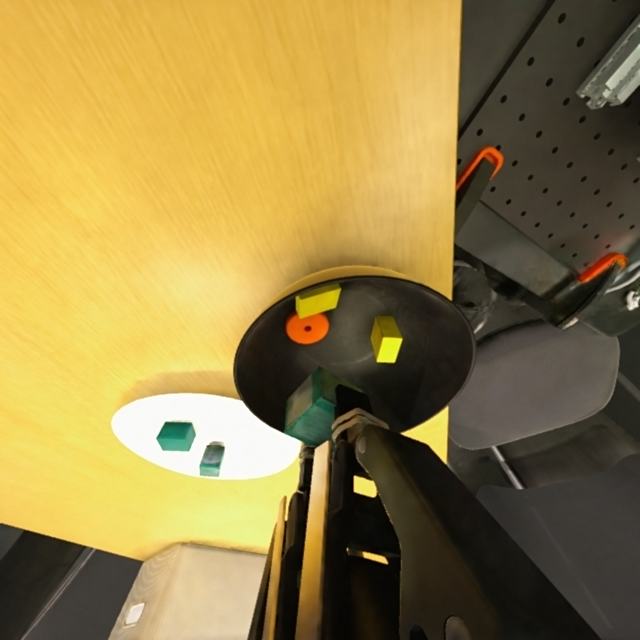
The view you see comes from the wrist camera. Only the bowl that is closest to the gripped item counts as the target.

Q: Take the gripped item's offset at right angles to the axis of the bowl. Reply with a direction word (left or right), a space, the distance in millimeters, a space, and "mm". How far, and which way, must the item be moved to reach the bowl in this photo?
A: right 21.7 mm

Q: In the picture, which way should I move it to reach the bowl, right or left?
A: right

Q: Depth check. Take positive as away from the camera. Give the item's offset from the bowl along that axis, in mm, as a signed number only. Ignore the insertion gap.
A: -3.8

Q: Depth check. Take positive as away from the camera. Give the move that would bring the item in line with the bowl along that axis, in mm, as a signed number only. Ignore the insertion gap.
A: +3.8

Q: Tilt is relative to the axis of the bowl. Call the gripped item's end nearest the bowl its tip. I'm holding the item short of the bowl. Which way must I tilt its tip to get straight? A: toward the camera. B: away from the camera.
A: A
